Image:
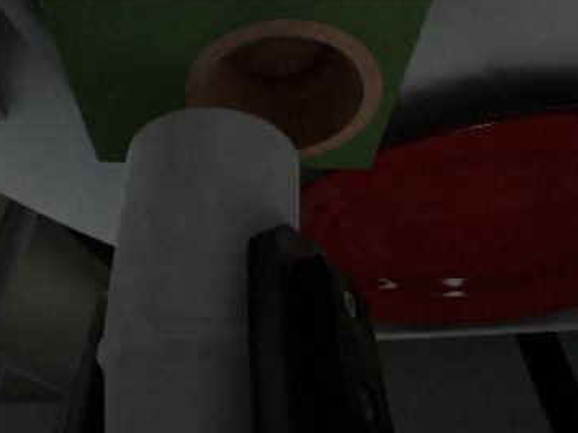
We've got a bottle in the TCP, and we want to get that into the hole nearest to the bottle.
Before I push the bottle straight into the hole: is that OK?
No. Move the bottle 19 mm right and 3 mm towards the camera. Then guide it straight in.
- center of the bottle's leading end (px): [212, 166]
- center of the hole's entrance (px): [280, 100]
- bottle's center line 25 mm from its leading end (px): [207, 252]
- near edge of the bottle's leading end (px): [208, 106]
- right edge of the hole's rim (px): [362, 101]
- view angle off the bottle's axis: 52.7°
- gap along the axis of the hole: 22 mm
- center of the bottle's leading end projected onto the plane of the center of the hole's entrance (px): [217, 106]
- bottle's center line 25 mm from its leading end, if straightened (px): [205, 253]
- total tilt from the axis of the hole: 0.8°
